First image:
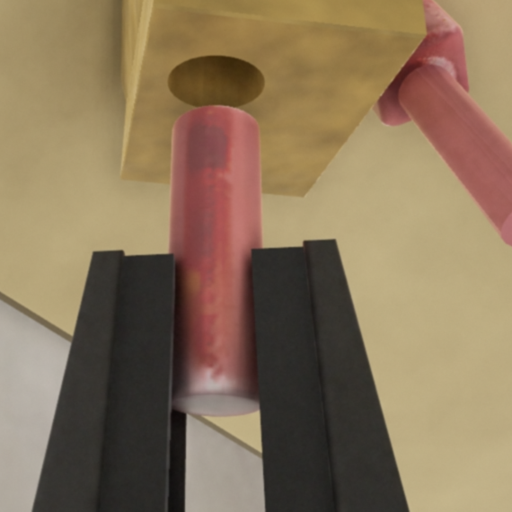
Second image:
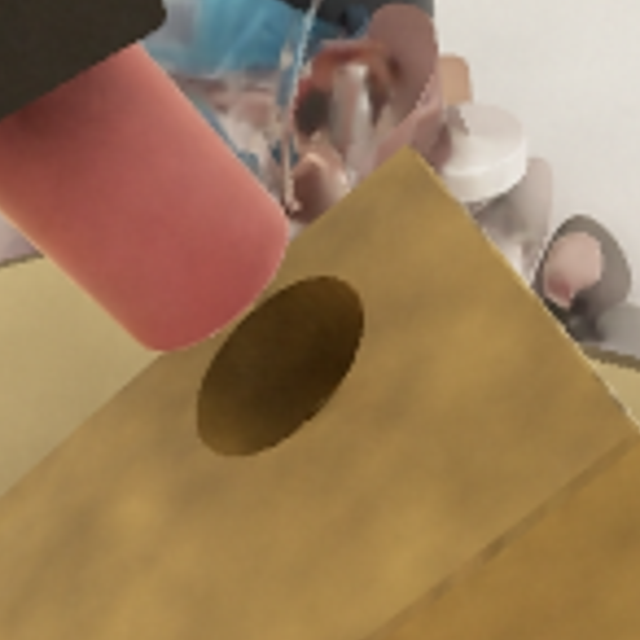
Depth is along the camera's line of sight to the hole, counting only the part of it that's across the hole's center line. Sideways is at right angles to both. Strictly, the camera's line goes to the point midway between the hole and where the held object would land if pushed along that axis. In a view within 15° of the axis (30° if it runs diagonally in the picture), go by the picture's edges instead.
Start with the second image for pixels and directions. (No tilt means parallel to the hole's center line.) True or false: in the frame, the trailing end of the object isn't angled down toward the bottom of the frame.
True
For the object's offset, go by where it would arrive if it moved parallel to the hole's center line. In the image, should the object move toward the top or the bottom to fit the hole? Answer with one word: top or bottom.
bottom
